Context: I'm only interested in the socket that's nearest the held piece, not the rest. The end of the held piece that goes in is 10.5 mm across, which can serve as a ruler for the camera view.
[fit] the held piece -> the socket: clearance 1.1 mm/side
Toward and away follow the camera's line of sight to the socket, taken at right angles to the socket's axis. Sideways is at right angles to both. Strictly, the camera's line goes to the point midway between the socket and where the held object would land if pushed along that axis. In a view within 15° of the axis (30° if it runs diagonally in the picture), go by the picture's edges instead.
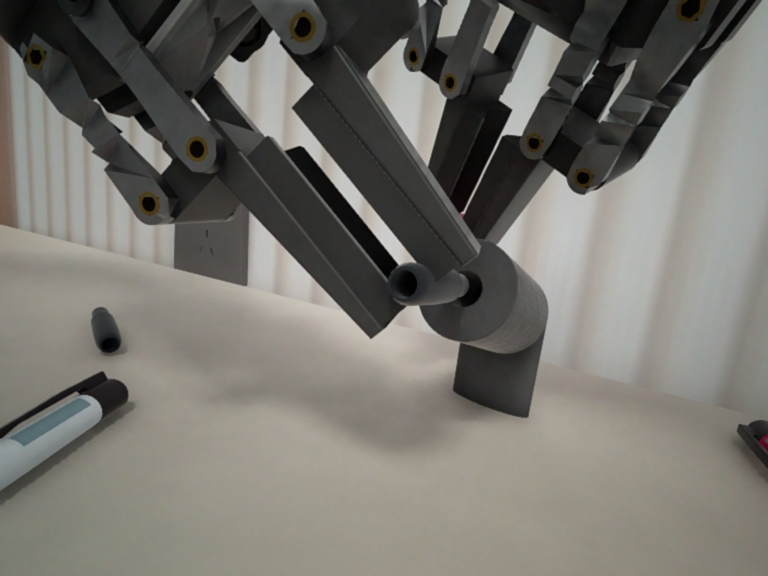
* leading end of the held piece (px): x=457, y=285
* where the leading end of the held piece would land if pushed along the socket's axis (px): x=462, y=288
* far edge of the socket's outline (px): x=449, y=280
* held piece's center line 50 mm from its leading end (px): x=404, y=283
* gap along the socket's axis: 5.0 mm
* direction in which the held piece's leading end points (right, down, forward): [0.39, 0.00, 0.92]
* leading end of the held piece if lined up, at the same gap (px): x=458, y=285
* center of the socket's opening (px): x=464, y=288
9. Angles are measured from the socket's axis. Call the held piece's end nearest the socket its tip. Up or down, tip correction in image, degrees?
Down 6°
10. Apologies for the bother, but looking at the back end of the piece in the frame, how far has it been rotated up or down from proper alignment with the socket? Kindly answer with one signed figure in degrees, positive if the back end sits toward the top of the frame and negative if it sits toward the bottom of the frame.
-6°
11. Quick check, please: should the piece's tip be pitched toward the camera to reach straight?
Yes
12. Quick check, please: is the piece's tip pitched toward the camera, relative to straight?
No
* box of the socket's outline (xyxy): [446, 270, 482, 306]
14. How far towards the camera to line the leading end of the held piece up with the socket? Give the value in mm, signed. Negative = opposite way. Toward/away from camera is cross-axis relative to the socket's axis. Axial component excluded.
0.6
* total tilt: 15°
